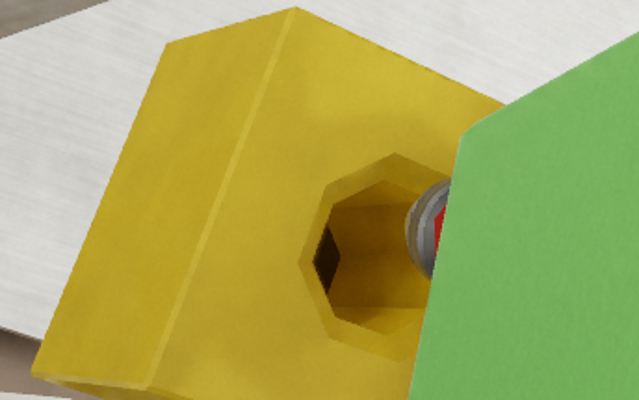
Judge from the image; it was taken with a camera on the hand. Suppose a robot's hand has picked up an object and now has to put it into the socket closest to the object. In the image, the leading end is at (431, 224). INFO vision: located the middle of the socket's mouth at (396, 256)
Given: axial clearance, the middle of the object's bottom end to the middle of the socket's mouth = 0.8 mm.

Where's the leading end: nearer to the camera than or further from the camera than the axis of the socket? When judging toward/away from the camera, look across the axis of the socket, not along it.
Further

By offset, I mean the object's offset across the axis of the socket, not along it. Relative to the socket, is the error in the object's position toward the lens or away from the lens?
Away from the lens

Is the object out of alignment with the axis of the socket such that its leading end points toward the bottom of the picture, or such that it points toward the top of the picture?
Up

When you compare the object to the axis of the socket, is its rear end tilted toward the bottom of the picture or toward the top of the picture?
Down

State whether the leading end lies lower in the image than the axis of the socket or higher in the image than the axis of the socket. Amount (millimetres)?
Higher, 1.9 mm

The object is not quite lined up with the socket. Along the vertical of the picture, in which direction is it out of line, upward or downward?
Upward

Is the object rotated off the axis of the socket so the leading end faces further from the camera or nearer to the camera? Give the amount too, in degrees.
Further, 2.9°

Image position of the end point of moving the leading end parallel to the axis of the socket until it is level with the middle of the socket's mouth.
(424, 224)
